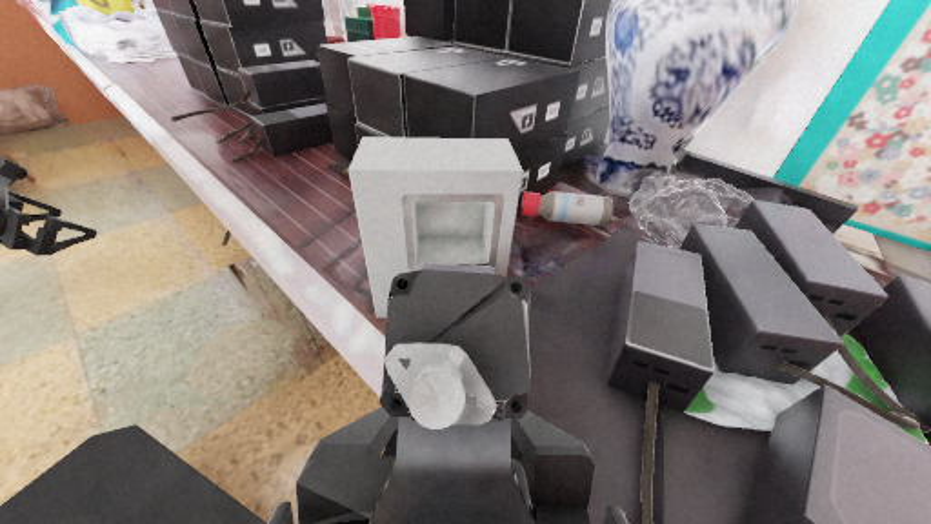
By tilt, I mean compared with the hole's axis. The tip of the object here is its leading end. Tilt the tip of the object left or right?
Left
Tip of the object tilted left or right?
Right
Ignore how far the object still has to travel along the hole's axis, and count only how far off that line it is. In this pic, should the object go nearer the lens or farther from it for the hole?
Nearer
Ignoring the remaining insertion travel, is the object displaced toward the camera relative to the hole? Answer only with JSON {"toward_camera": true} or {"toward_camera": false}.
{"toward_camera": false}
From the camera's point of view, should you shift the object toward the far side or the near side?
The near side
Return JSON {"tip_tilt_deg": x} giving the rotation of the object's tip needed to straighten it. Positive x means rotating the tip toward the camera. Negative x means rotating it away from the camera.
{"tip_tilt_deg": -5}
